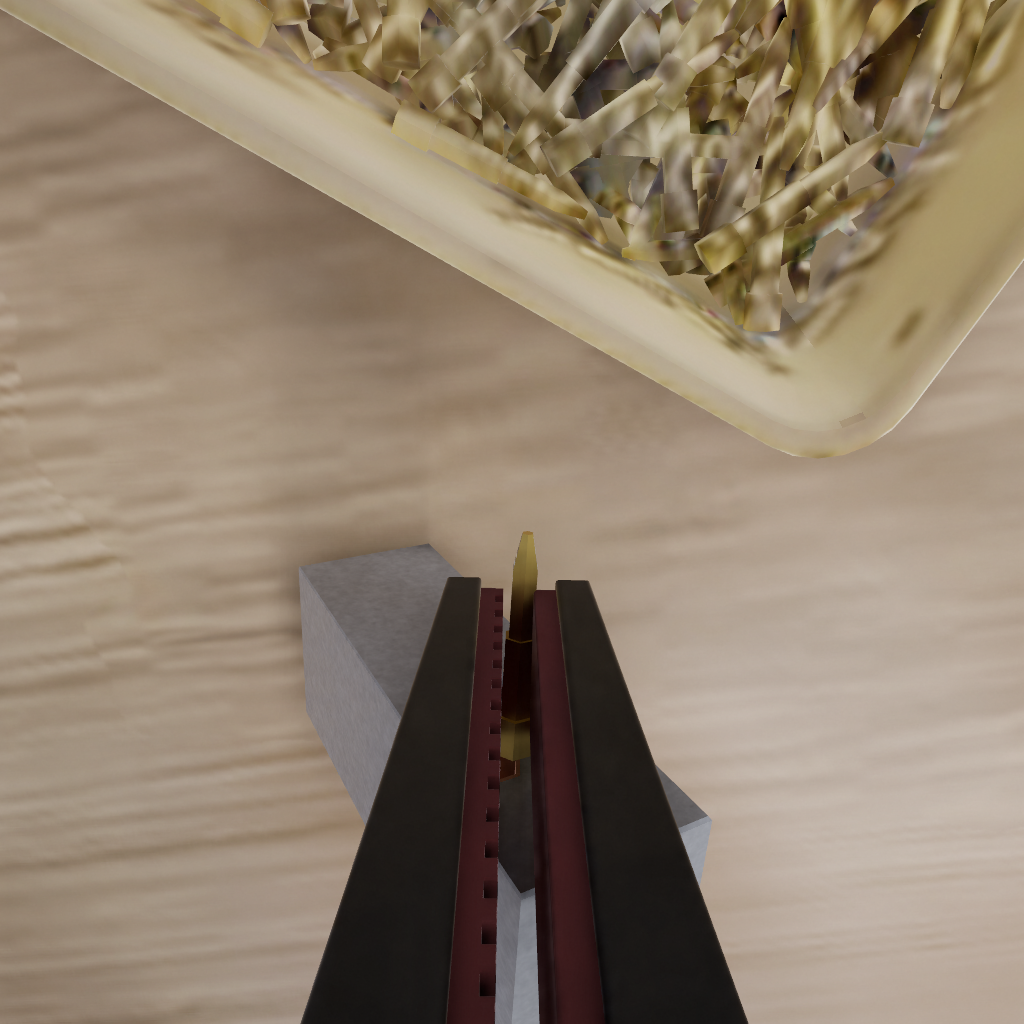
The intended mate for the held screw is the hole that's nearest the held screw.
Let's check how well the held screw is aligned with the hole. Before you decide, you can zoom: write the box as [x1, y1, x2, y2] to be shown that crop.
[350, 550, 640, 840]
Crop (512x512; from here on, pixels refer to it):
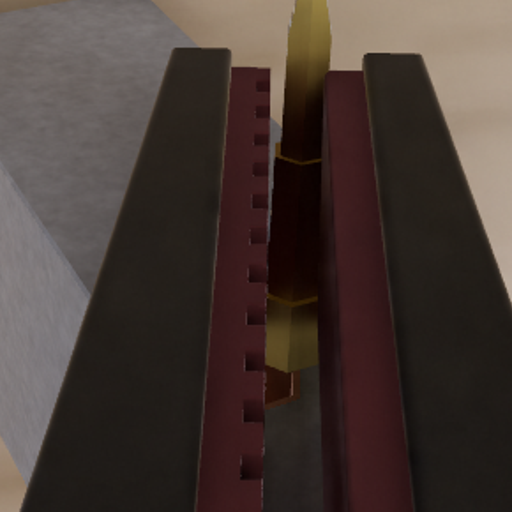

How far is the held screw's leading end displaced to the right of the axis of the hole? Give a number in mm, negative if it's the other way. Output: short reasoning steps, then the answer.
Leading end at (287, 350), hole at (254, 377)
Gap along the axis ≈ 2.7 mm
Pushed straight in, it lands at (285, 377)
Its miss has a component of 31.3 px to the right
Scale that way ≈ 12.13 px/mm
Offset = 31.3 / 12.13 = 2.6 mm
Final answer: 2.6

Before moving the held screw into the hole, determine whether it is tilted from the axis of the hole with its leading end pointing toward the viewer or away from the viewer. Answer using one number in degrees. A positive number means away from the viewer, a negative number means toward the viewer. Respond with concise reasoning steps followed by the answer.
If it were straight, the held screw would be seen about 51° from end-on
It's seen about 56° from end-on
Its tail end leans 56 - 51 = 5° away from the viewer, so its leading end points toward the viewer
Final answer: -5

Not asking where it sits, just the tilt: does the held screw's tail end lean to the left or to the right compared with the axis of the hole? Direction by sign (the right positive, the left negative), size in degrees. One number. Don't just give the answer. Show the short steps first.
Leading end at (287, 350)
30 mm back along its center line: (311, 7)
If it were straight, that would be at (309, 21)
The difference has a component of 2.3 px to the right
At about 13.39 px/mm, that's 2.3 / 13.39 = 0.2 mm
Its tail end leans asin(0.2 / 30) = 0° that way
Final answer: 0

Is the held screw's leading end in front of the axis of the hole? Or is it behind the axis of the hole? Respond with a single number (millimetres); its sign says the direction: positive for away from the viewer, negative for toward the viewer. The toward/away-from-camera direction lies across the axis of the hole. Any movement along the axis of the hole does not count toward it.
0.3

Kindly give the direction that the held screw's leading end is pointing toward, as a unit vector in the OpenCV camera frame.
[-0.06, 0.95, 0.30]
